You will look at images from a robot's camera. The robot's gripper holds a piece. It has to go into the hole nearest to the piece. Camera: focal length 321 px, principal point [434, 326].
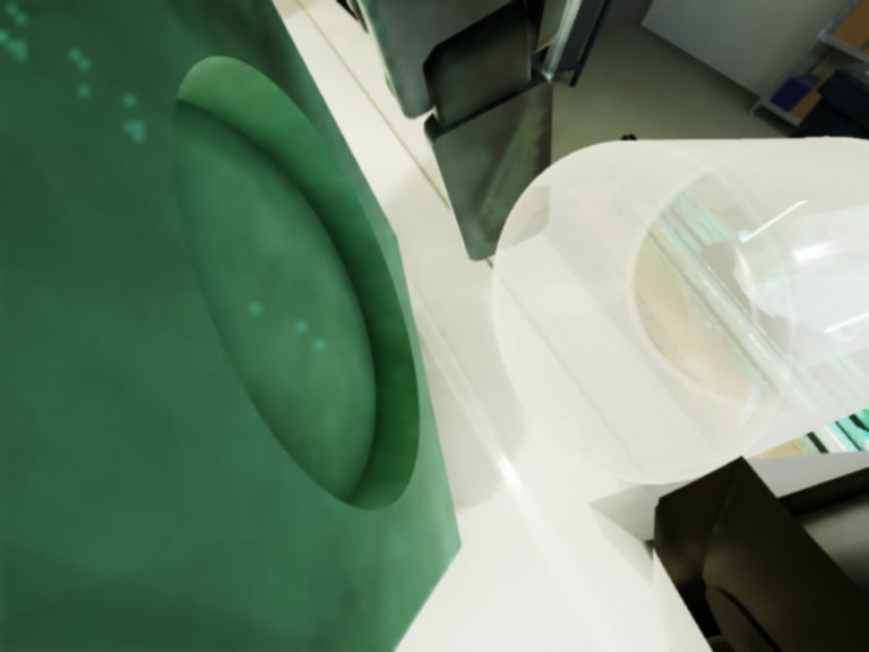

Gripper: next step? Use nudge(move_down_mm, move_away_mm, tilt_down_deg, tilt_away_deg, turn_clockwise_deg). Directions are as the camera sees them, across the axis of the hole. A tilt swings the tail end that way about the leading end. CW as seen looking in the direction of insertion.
nudge(-16.2, -10.0, -7, -25, 0)
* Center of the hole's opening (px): [356, 294]
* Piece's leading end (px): [563, 322]
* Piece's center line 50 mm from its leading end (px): [728, 289]
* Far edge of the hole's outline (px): [398, 299]
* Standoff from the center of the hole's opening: 35 mm
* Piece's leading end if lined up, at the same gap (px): [553, 230]
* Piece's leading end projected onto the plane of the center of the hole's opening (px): [396, 370]
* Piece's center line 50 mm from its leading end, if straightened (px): [845, 241]
